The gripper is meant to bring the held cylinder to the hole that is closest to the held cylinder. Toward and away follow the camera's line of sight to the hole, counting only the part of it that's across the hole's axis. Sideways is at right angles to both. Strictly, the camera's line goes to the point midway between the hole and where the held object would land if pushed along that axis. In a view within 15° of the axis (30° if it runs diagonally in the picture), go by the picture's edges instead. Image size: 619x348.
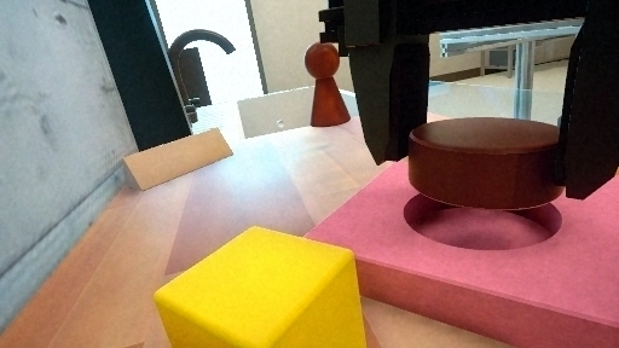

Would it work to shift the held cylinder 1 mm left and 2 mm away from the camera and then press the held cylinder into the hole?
No. That move goes the wrong way. Tilt the held cylinder's upper end 4° left and 2° towards the camera, pivoting on its leading end. Shift the held cylinder 1 mm left and 2 mm towards the camera. Then slide it straight in.
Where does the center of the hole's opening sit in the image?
(475, 210)
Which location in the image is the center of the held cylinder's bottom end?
(479, 183)
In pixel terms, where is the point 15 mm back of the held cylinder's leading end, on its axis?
(483, 135)
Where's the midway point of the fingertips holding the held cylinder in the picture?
(475, 168)
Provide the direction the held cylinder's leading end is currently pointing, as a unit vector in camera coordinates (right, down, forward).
[0.09, 0.94, 0.33]
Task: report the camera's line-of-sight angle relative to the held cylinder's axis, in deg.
69°
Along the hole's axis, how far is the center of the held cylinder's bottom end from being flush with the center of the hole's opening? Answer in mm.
9 mm
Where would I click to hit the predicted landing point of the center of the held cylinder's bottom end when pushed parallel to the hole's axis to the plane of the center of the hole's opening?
(479, 208)
